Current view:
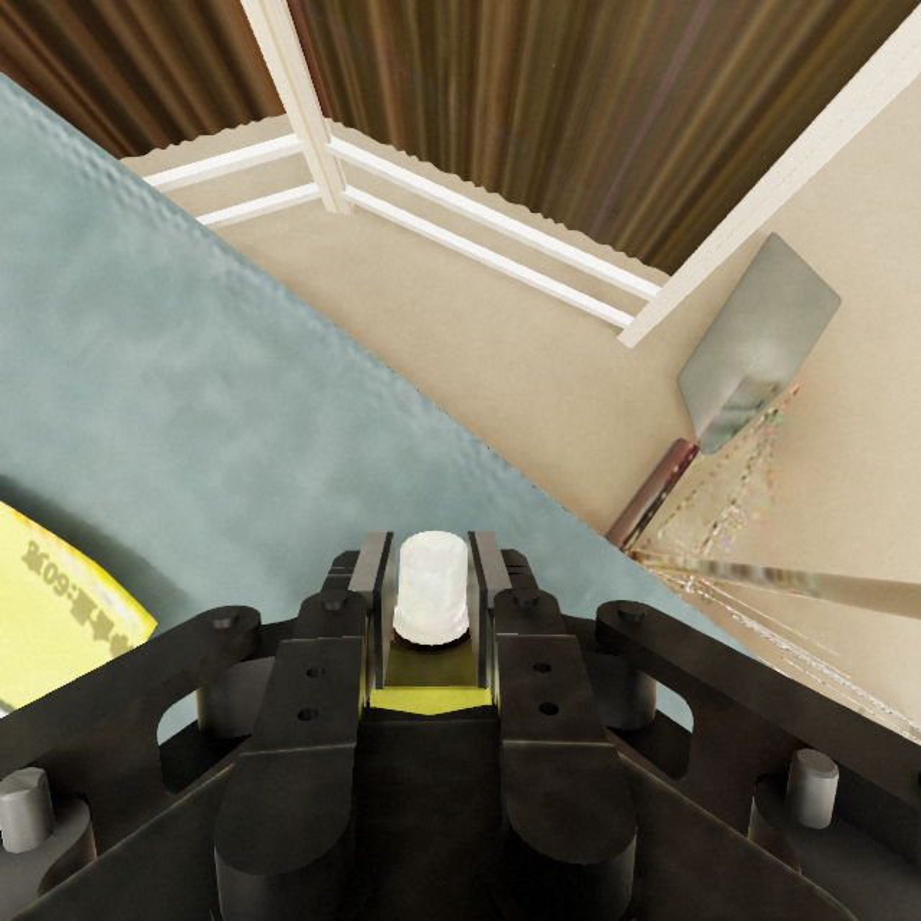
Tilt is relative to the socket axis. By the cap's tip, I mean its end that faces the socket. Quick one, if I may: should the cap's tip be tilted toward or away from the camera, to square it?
Toward
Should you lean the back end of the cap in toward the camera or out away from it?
away
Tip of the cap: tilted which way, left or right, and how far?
4° to the left
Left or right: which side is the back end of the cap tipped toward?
Right
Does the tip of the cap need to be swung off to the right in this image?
Yes.
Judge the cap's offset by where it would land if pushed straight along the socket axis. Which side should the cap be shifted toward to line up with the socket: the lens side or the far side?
the far side
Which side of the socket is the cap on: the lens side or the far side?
the lens side
